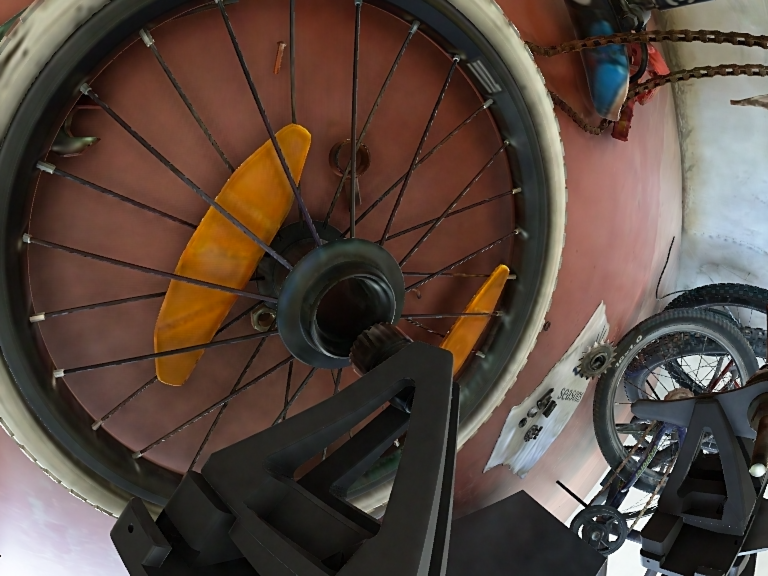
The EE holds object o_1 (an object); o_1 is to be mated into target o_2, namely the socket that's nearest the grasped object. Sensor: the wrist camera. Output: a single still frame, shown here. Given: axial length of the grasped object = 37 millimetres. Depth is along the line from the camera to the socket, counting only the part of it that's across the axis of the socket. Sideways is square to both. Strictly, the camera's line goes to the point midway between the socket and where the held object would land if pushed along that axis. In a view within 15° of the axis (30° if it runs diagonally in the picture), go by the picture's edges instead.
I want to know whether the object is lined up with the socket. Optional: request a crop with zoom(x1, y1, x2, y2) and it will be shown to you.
zoom(230, 250, 420, 440)
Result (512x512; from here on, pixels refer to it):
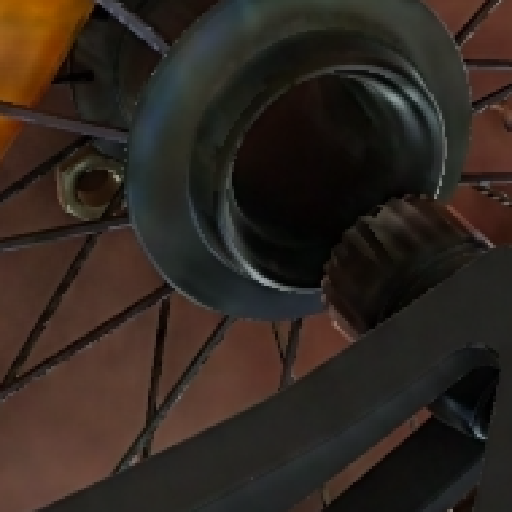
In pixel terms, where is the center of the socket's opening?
(337, 181)
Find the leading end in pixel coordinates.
(382, 256)
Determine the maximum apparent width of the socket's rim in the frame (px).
233
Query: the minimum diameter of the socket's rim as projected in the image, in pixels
188
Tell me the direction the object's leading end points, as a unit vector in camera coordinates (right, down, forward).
[-0.60, -0.45, 0.66]
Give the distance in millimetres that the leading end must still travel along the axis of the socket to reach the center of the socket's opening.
8.1 mm
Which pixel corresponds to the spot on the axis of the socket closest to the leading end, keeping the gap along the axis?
(363, 204)
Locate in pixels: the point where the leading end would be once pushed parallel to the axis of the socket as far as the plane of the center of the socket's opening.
(357, 232)
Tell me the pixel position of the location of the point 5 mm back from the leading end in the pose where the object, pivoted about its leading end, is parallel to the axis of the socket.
(399, 273)
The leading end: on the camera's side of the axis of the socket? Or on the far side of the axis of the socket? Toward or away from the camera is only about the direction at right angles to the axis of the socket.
far side
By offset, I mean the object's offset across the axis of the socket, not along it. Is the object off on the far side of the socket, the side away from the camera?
Yes
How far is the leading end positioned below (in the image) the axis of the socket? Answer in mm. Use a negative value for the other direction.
3.5
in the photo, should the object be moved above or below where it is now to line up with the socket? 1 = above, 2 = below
1
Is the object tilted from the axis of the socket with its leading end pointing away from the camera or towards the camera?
towards
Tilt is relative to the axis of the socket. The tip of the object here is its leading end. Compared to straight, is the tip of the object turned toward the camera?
Yes
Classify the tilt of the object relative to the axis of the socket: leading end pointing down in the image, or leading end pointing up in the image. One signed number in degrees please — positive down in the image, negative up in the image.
0
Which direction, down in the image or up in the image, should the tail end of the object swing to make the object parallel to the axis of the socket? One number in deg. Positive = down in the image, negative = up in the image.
0
